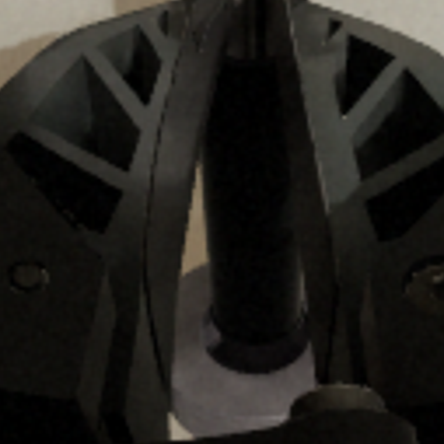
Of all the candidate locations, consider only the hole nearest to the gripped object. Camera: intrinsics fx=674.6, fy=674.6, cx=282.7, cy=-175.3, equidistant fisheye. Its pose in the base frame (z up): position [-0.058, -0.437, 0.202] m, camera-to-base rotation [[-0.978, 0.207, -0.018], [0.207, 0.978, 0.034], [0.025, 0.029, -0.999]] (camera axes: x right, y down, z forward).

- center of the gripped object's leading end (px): (257, 311)
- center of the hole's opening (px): (255, 329)
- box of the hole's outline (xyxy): [199, 288, 311, 374]
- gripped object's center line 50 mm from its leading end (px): (253, 166)
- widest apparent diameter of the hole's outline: 111 px
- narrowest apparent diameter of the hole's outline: 86 px
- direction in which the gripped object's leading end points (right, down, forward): [0.00, 0.98, 0.18]
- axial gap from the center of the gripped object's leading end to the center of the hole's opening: 8 mm
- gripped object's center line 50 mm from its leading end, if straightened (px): (251, 181)
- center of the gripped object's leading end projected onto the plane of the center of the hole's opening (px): (258, 327)
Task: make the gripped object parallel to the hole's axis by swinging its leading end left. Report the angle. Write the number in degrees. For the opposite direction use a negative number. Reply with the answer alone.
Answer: -1
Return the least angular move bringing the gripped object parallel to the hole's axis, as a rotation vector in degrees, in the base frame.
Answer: [-5, 1, 0]
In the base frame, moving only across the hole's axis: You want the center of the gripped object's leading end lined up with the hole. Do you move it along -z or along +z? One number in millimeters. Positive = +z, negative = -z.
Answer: 1
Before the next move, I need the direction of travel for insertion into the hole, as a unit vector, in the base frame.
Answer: [0.19, 0.95, -0.25]
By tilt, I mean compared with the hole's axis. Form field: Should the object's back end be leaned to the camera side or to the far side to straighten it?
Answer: The back end should be leaned 5° to the camera side.
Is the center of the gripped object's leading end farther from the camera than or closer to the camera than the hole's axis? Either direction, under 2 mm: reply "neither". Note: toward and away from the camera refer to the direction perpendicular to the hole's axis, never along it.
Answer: neither
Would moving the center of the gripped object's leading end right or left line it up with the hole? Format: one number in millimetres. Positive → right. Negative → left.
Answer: -1
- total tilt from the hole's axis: 5°
